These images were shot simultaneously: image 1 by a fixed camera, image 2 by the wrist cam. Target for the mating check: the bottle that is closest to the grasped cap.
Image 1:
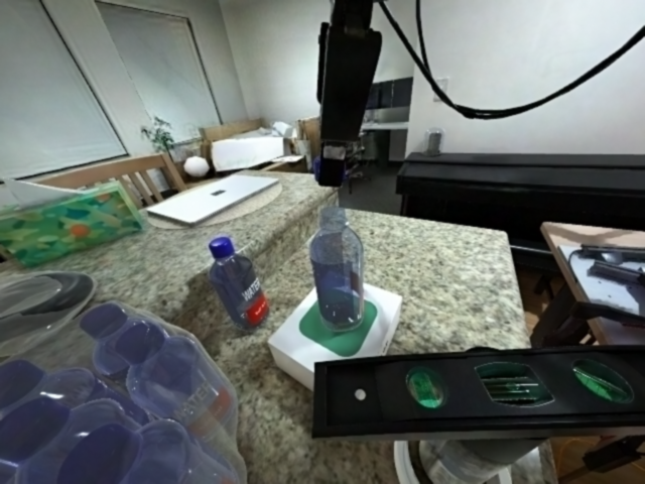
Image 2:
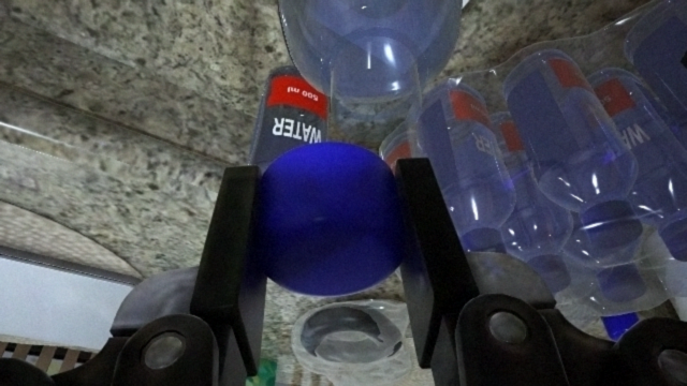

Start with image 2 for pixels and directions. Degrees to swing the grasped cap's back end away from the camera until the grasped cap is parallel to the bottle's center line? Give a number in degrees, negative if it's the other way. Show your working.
If it were straight, the grasped cap would be seen about 50° from end-on
It's seen about 48° from end-on
Its back end leans 50 - 48 = 2° nearer to the camera, so its leading end points further from the camera
Final answer: +2
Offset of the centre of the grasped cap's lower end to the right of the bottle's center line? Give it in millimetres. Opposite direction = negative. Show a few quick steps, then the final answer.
Leading end at (328, 192), bottle at (375, 108)
Gap along the axis ≈ 30.5 mm
Pushed straight on, it lands at (331, 107)
Its miss has a component of 43.8 px to the left
Scale that way ≈ 3.62 px/mm
Offset = 43.8 / 3.62 = 12.1 mm
Final answer: -12.1
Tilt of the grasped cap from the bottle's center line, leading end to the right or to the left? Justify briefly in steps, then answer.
Leading end at (328, 192)
20 mm back along its center line: (332, 267)
If it were straight, that would be at (324, 269)
The difference has a component of 7.7 px to the right
At about 5.07 px/mm, that's 7.7 / 5.07 = 1.5 mm
Its back end leans asin(1.5 / 20) = 4° that way, so its leading end points to the left
Final answer: left
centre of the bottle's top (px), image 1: (332, 210)
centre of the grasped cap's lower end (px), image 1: (330, 177)
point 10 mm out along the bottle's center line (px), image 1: (332, 201)
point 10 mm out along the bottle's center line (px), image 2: (376, 132)
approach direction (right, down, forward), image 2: [0.01, -0.77, 0.64]
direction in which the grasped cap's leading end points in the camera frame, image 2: [-0.07, -0.74, 0.67]
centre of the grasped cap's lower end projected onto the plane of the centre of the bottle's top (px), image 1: (332, 205)
